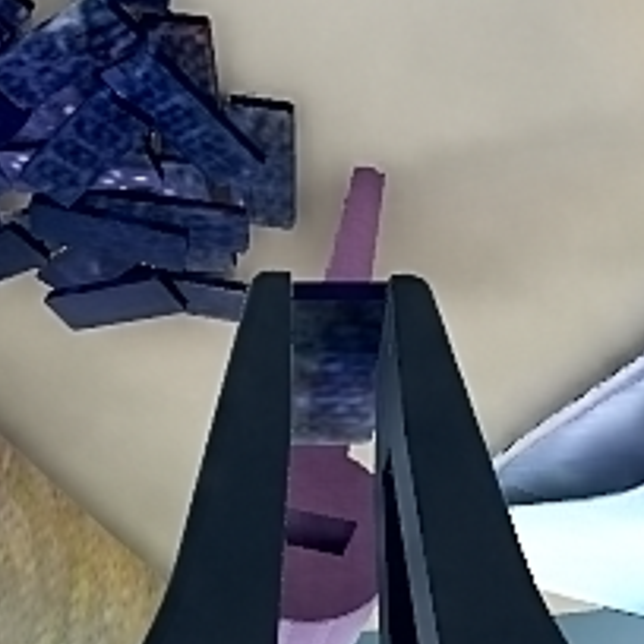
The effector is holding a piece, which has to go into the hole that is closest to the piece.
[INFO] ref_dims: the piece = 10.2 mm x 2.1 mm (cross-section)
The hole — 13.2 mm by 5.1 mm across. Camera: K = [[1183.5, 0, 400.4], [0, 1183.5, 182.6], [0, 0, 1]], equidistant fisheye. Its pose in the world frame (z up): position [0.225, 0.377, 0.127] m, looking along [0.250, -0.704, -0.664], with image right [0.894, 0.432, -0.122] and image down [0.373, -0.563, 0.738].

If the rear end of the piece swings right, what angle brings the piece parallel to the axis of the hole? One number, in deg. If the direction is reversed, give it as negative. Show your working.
Leading end at (325, 436)
20 mm back along its center line: (334, 337)
If it were straight, that would be at (357, 341)
The difference has a component of 23.0 px left
At about 10.38 px/mm, that's 23.0 / 10.38 = 2.2 mm
Its rear end leans asin(2.2 / 20) = 6° that way, so its leading end points right
=> 6
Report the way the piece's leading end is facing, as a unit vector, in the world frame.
[0.35, -0.94, 0.00]
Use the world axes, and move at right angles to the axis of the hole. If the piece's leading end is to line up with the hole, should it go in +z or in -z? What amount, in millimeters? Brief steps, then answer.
Move right ≈ 1.2 mm, along [0.96, 0.24, 0.13]
Move away from the camera ≈ -1.4 mm, along [0.13, 0.03, -0.99]
z: 1.2 × 0.13 + -1.4 × -0.99 = 1.5 mm
=> 1.5 mm +z
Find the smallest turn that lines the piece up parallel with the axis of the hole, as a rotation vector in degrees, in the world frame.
[0, 0, -6]
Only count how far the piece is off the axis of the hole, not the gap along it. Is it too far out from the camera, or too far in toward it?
Too far out from the camera, 1.4 mm.
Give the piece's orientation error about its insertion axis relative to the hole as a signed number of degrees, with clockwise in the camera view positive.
-12°
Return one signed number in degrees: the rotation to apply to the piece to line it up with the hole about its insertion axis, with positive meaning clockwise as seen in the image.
12
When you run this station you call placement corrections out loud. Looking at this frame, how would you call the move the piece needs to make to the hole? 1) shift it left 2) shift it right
2
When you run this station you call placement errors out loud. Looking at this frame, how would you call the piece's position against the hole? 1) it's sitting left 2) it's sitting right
1
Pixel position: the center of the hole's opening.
(304, 529)
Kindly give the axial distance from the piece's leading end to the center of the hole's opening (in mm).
22.3
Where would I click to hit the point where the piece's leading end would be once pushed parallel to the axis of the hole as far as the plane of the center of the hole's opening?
(298, 517)
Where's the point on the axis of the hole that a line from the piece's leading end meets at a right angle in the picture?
(332, 450)
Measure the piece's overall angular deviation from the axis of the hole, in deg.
6
